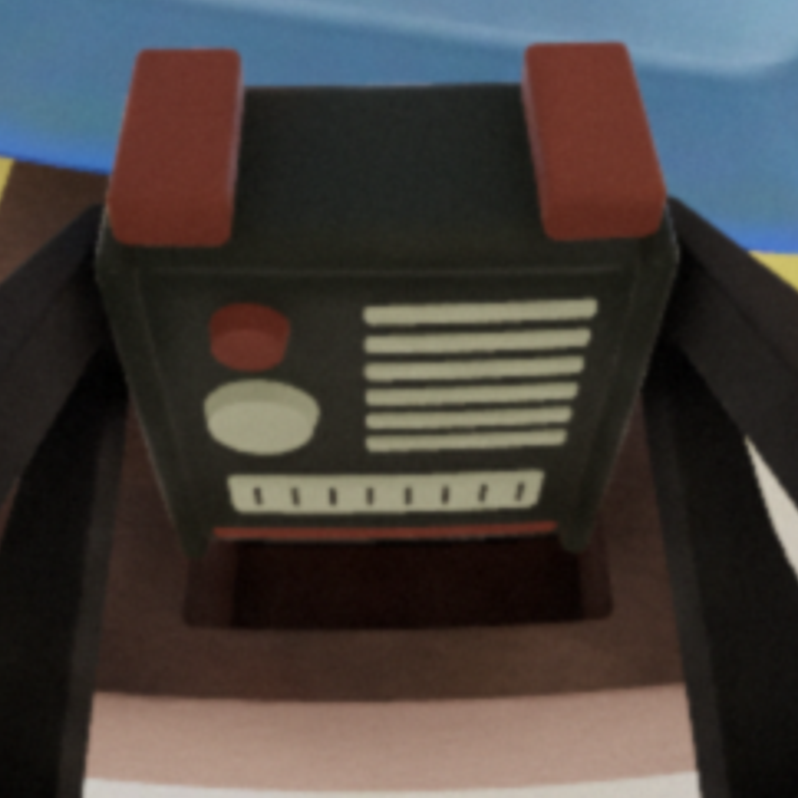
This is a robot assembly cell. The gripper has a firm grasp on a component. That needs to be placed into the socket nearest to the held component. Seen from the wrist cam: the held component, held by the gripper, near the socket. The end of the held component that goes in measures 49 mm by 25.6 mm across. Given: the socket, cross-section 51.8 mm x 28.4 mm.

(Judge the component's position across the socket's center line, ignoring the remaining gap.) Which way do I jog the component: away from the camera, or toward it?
toward
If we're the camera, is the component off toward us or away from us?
away from us
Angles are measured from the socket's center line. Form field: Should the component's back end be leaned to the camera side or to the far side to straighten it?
The back end should be leaned 4° to the far side.
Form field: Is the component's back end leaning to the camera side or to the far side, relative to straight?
The back end leans 4° to the camera side.
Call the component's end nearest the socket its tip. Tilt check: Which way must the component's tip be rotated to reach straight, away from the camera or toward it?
The tip must be rotated 4° toward the camera.
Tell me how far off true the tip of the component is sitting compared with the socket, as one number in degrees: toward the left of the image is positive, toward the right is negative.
3°
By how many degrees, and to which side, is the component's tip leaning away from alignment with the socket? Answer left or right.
3 degrees, left
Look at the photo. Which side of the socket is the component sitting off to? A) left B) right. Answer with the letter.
A
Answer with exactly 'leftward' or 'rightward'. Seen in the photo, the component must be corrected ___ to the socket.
rightward
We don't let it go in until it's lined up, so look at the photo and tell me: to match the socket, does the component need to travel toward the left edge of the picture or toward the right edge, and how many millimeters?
Toward the right edge, 1.0 mm
